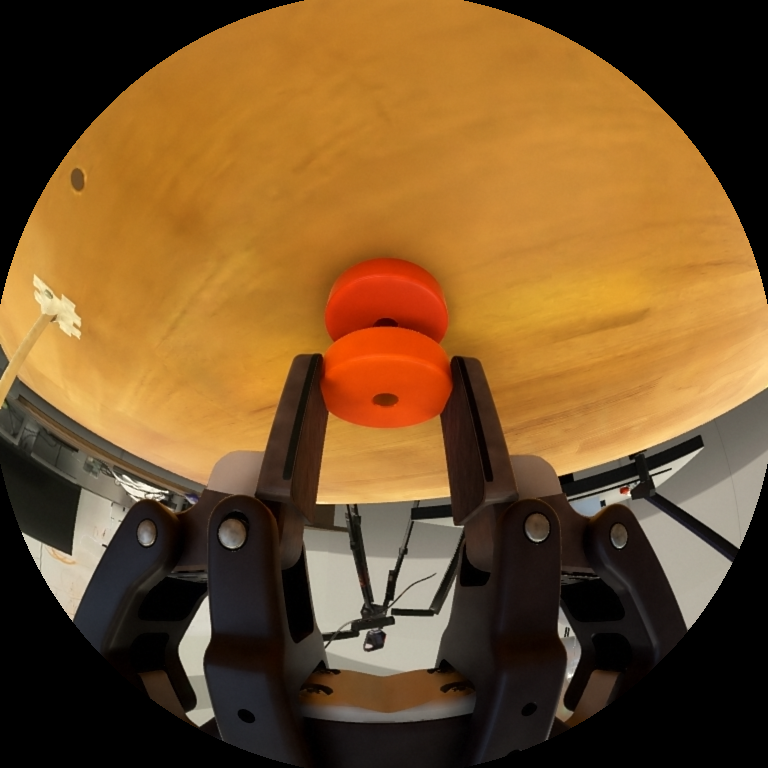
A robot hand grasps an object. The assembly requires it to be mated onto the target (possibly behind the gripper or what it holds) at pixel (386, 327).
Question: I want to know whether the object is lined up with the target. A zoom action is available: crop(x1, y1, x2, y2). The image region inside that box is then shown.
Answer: crop(260, 210, 520, 470)
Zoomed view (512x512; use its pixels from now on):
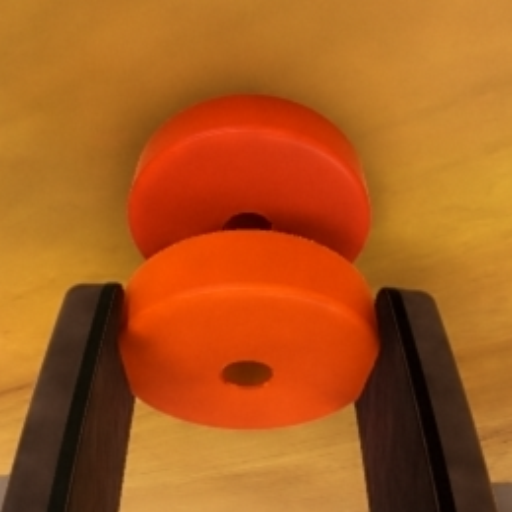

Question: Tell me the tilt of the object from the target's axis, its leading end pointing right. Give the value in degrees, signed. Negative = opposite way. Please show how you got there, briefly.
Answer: Leading end at (247, 318)
10 mm back along its center line: (247, 377)
If it were straight, that would be at (245, 378)
The difference has a component of 1.5 px right
At about 7.45 px/mm, that's 1.5 / 7.45 = 0.2 mm
Its rear end leans asin(0.2 / 10) = 1° that way, so its leading end points left
Answer: -1

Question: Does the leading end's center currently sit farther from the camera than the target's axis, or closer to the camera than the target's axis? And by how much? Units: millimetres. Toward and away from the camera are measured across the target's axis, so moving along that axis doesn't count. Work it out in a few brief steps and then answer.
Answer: Leading end at (247, 318), target at (248, 231)
Gap along the axis ≈ 11.0 mm
Pushed straight on, it lands at (249, 261)
Its miss has a component of 30.6 px farther from the camera
Scale that way ≈ 4.53 px/mm
Offset = 30.6 / 4.53 = 6.8 mm
Answer: 6.8 mm farther

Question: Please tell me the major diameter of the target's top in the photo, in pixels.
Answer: 245

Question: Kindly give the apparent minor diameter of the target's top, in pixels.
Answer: 177

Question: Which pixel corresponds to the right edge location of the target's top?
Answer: (371, 237)

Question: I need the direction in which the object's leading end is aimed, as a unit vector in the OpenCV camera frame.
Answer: [0.01, -0.83, 0.56]

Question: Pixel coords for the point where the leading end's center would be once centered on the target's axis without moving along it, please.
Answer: (246, 288)
